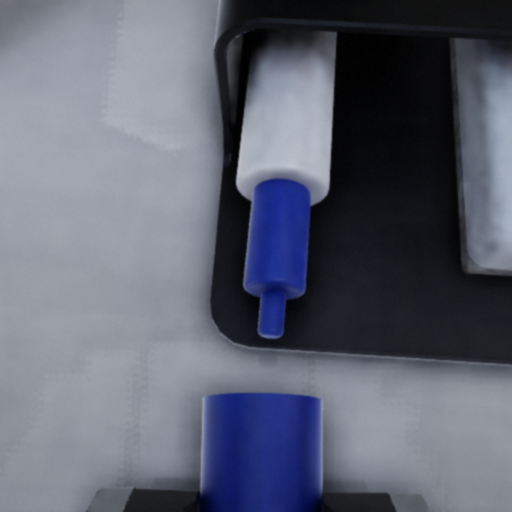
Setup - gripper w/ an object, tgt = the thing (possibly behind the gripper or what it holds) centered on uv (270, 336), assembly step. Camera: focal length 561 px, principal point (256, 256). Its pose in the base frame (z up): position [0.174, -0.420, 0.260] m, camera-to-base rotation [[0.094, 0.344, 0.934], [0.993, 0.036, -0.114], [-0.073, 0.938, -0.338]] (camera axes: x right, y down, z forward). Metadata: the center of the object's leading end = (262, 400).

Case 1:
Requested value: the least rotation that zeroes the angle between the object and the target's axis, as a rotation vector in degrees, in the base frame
[3, 0, 0]

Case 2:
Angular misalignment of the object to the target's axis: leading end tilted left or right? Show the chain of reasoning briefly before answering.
Leading end at (262, 400)
10 mm back along its center line: (261, 467)
If it were straight, that would be at (258, 466)
The difference has a component of 3.5 px right
At about 6.53 px/mm, that's 3.5 / 6.53 = 0.5 mm
Its back end leans asin(0.5 / 10) = 3° that way, so its leading end points left
Final answer: left

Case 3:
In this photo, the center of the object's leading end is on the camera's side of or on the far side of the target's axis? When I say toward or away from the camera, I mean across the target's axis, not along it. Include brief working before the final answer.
Leading end at (262, 400), target at (270, 336)
Gap along the axis ≈ 10.9 mm
Pushed straight on, it lands at (267, 332)
Its miss has a component of 3.8 px towards the camera
Scale that way ≈ 1.24 px/mm
Offset = 3.8 / 1.24 = 3.1 mm
Final answer: camera's side

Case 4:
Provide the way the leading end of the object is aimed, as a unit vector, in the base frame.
[0.00, -0.05, -1.00]

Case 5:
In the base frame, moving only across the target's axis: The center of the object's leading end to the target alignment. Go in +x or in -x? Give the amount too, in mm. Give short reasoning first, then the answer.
Move right ≈ 0.6 mm, along [0.09, 1.00, 0.00]
Move away from the camera ≈ 3.0 mm, along [1.00, -0.09, 0.00]
x: 0.6 × 0.09 + 3.0 × 1.0 = 3.1 mm
Final answer: 3.1 mm +x

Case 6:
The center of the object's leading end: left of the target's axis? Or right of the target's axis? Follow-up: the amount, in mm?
0.6 mm left
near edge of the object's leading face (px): (262, 392)
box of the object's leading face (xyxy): [203, 392, 322, 405]
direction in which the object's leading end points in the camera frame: [0.02, -0.94, 0.35]
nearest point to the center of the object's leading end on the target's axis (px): (265, 402)
